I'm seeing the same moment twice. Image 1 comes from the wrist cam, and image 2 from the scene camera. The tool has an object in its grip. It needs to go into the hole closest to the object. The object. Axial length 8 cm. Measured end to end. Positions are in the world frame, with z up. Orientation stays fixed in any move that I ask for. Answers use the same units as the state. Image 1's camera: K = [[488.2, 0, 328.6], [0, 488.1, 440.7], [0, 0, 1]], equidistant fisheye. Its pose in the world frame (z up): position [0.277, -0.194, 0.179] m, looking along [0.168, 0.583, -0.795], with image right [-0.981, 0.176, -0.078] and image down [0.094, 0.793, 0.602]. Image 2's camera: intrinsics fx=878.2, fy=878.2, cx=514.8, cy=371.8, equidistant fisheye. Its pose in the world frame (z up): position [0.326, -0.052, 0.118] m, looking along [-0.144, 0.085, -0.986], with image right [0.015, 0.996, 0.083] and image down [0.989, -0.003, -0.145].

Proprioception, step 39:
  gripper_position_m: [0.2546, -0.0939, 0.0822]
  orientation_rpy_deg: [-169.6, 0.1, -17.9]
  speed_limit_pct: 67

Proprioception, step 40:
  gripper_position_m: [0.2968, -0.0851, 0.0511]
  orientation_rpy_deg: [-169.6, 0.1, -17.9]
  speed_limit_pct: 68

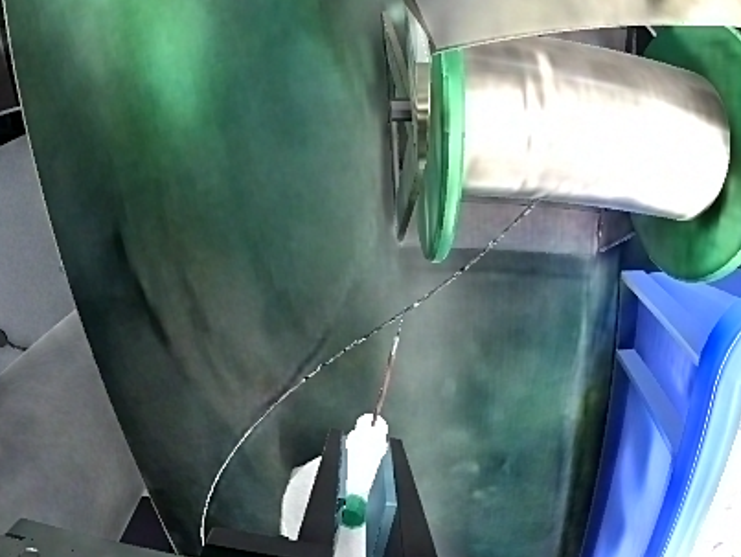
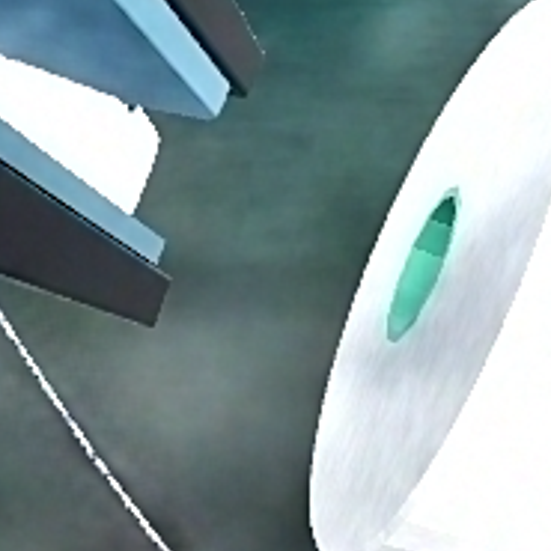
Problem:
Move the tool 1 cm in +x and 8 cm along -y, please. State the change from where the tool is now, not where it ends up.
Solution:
[0.0100, -0.0800, 0.0000]

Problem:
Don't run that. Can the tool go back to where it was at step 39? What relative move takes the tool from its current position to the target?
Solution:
[-0.0422, -0.0088, 0.0311]
